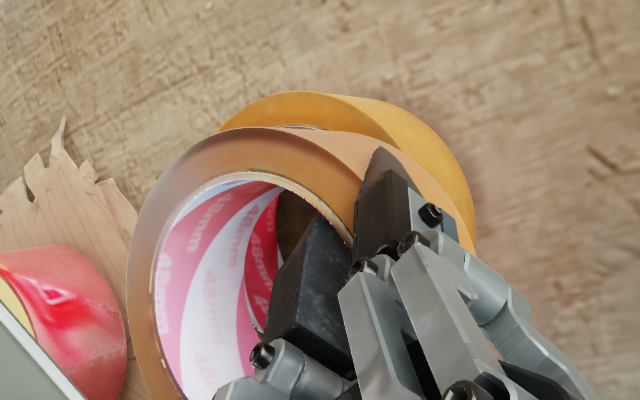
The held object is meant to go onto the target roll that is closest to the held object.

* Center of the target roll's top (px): [293, 240]
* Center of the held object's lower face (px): [331, 288]
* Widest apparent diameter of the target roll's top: 296 px
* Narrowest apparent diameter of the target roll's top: 244 px
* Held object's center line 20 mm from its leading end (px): [297, 299]
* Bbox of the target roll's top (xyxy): [184, 90, 432, 386]
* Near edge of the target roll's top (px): [425, 198]
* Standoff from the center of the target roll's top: 3.8 mm
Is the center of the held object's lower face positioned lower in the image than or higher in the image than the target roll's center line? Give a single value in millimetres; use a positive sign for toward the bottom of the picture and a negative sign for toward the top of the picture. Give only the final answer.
19.1
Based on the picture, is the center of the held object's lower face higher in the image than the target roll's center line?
No
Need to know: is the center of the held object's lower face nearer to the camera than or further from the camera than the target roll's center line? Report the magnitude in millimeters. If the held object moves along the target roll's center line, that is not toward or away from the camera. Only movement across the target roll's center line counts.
12.5 mm nearer
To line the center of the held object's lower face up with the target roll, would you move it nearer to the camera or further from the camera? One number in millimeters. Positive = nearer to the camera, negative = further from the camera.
-12.5
